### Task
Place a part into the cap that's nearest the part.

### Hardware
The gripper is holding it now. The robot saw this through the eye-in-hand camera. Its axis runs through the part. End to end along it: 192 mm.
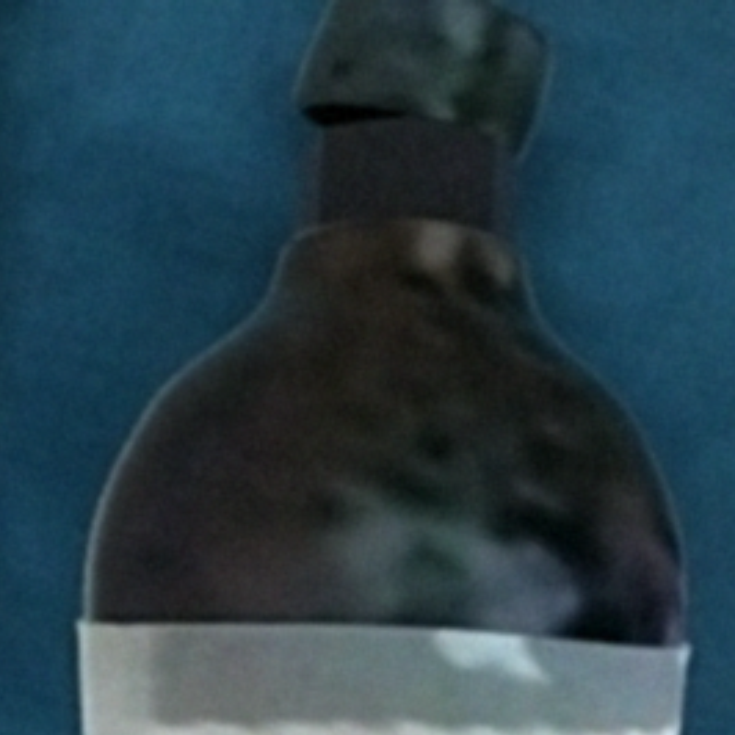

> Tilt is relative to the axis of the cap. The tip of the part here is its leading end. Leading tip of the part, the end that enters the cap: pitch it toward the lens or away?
Toward the lens
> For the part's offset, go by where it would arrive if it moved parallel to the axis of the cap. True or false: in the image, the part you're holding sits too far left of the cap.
False
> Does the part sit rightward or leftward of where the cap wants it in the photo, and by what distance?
Rightward, 1 mm
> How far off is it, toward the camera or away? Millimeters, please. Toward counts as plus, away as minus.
+14 mm
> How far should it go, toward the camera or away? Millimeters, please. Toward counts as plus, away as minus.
-14 mm
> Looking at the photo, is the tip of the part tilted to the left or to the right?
To the left.
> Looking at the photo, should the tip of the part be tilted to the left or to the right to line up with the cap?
To the right.
